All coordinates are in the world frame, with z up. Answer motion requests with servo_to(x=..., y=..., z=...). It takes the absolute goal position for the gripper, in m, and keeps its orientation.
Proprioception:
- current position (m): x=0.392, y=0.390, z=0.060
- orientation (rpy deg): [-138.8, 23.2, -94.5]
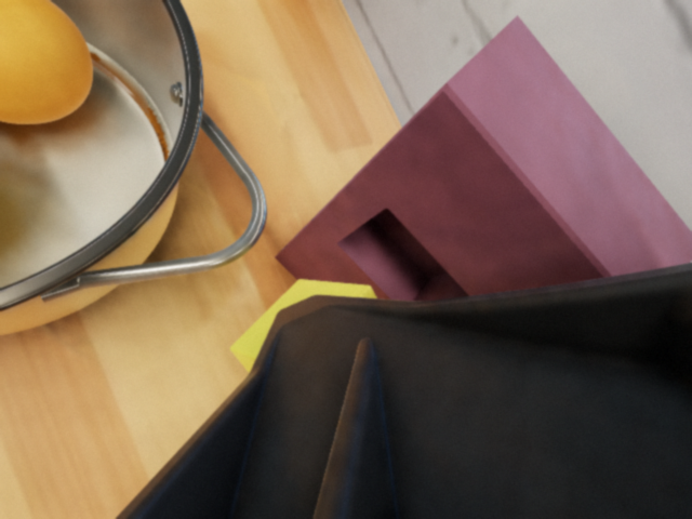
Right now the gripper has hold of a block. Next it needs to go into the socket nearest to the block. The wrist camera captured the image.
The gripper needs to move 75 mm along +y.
servo_to(x=0.392, y=0.465, z=0.060)
